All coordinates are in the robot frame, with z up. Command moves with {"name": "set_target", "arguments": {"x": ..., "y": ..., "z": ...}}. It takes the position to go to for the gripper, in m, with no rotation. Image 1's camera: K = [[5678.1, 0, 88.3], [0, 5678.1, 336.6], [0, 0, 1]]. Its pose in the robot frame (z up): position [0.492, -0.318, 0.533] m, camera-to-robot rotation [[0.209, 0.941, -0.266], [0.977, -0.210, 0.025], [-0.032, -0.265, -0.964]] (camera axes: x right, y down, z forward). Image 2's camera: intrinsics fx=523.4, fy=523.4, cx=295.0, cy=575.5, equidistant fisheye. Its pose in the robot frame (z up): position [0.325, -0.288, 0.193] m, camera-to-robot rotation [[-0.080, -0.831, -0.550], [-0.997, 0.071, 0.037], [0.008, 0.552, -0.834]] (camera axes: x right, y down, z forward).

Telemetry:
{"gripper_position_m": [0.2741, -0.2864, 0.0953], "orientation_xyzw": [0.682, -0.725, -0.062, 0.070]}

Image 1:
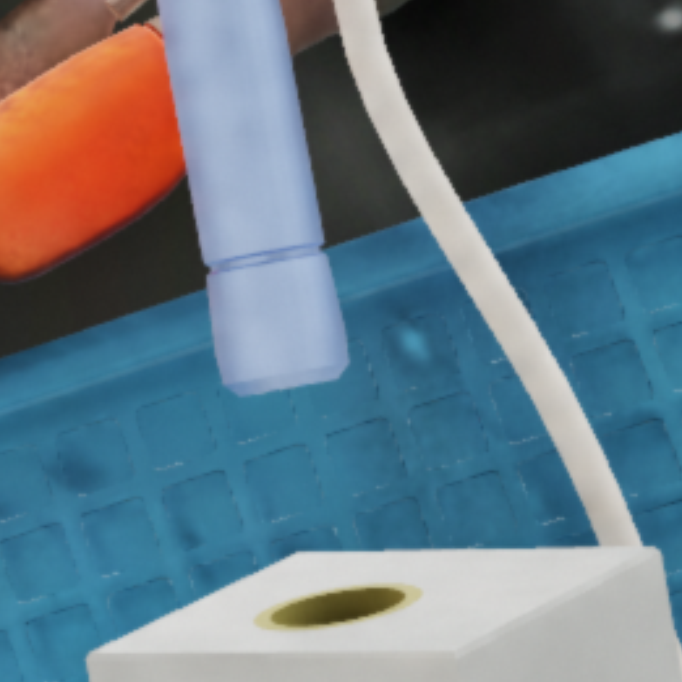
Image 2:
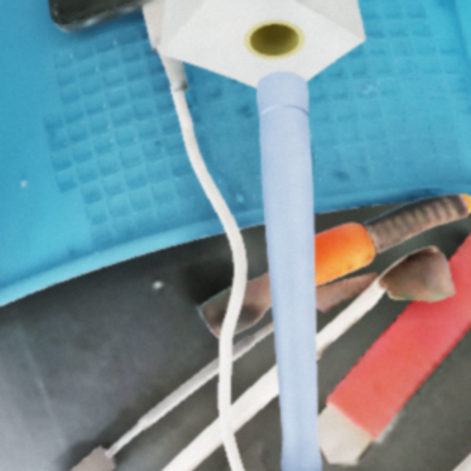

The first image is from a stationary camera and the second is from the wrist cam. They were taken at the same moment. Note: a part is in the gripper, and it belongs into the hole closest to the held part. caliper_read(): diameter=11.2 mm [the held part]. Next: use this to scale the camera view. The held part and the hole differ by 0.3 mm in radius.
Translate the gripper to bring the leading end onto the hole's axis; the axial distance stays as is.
{"name": "set_target", "arguments": {"x": 0.2727, "y": -0.2854, "z": 0.0924}}
